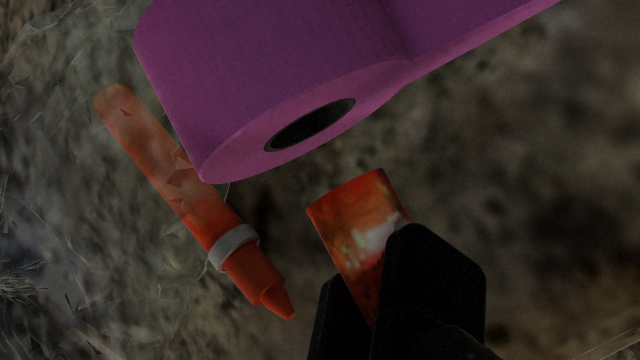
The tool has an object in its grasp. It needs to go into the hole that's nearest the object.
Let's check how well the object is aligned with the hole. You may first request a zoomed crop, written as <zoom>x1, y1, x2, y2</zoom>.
<zoom>190, 50, 440, 300</zoom>
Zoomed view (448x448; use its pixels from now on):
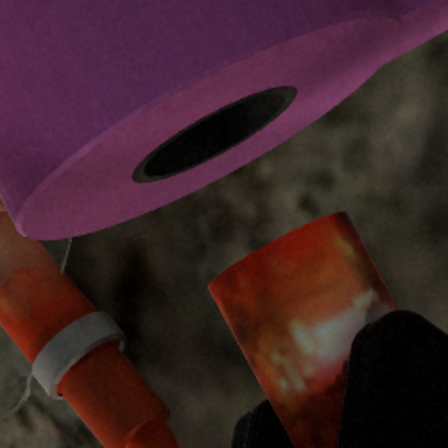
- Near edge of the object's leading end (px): [272, 241]
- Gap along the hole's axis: 16.4 mm
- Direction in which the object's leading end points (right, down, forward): [-0.47, -0.87, 0.15]
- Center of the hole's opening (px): [214, 135]
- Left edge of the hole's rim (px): [144, 174]
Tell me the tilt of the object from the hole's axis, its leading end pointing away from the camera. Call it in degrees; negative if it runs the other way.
0
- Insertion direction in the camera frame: [-0.47, -0.87, 0.15]
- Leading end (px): [277, 250]
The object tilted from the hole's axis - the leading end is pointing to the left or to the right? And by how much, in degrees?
0°
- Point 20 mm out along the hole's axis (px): [293, 278]
